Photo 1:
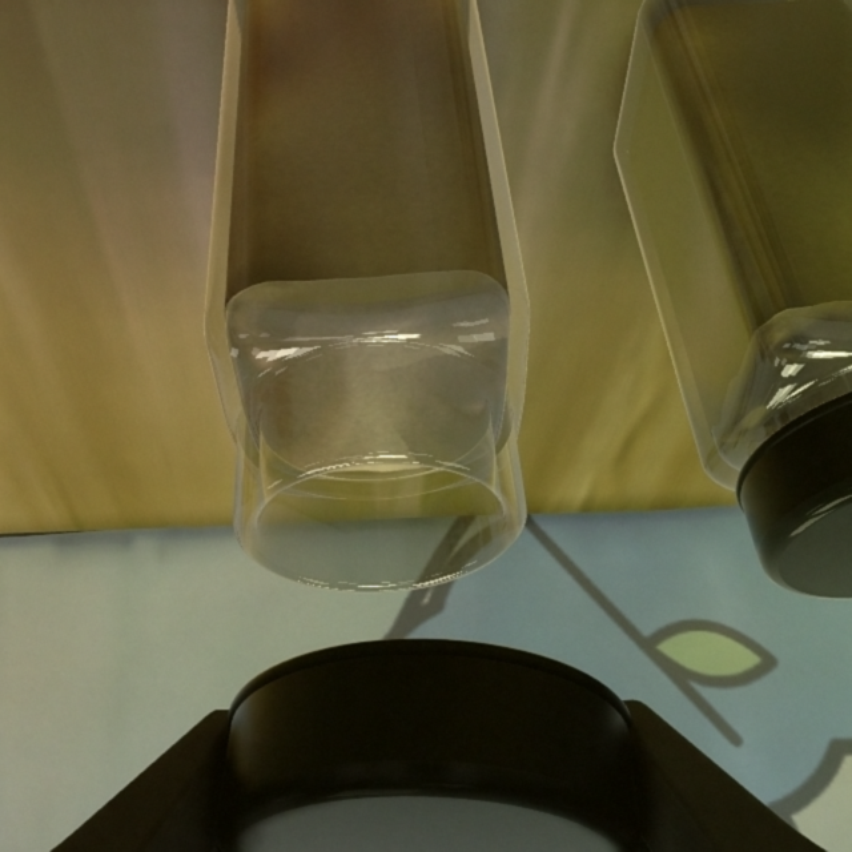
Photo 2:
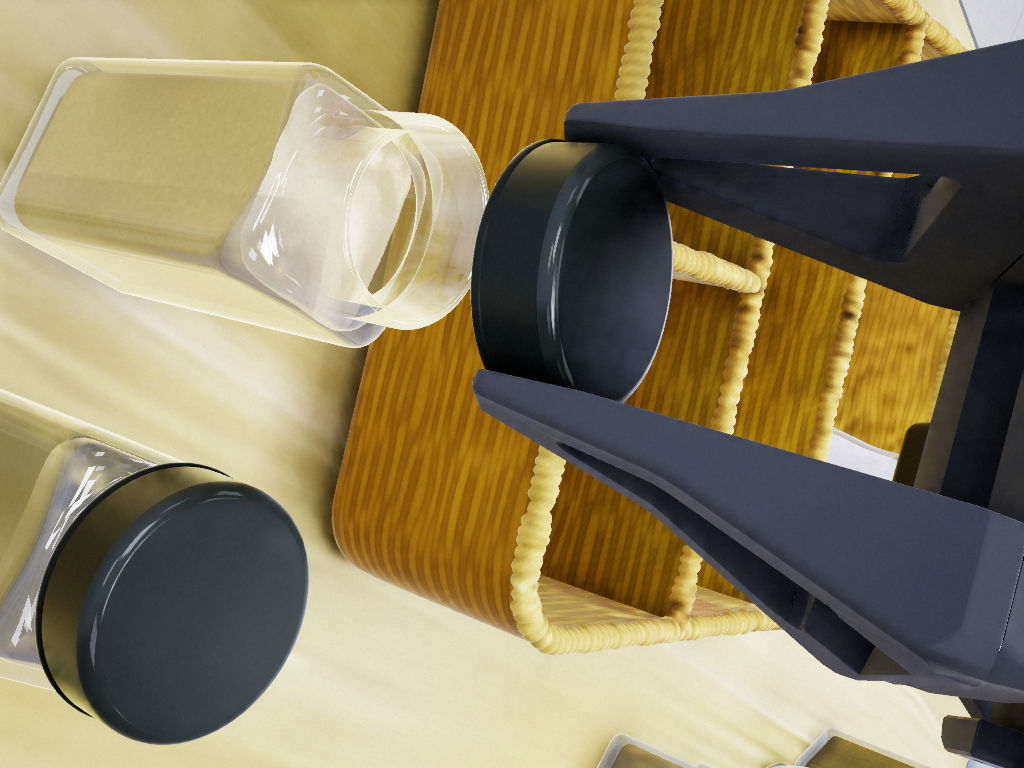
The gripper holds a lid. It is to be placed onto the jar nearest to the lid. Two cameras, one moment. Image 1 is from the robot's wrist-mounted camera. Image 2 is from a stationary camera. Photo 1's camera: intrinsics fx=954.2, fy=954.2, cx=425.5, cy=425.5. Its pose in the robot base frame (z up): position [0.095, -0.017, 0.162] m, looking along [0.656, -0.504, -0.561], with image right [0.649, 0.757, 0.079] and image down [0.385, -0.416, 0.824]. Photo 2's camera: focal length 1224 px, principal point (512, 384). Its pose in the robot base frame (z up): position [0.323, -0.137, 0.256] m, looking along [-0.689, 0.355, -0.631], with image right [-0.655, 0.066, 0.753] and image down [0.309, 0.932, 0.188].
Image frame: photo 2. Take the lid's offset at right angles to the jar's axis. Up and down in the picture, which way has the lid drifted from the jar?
Down
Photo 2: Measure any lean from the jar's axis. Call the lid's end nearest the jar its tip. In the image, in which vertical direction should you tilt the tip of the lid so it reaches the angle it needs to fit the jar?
Up
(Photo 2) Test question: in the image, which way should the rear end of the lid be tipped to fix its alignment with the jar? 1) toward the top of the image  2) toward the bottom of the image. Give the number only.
2
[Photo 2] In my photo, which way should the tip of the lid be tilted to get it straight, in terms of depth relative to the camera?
Away from the camera
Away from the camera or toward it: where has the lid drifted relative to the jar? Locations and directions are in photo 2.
Away from it
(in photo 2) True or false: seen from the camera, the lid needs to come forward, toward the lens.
True
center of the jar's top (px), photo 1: (383, 535)
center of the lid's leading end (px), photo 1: (430, 733)
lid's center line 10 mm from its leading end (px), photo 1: (427, 827)
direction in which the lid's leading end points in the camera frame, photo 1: [0.03, -0.76, 0.65]
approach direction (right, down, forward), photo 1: [-0.08, -0.82, 0.56]
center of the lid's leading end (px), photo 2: (544, 275)
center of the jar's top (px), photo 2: (421, 224)
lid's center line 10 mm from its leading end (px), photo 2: (599, 280)
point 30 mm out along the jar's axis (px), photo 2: (555, 244)
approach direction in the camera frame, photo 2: [-0.75, -0.19, 0.63]
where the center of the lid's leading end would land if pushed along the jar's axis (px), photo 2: (427, 255)
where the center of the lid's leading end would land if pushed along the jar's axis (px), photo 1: (412, 517)
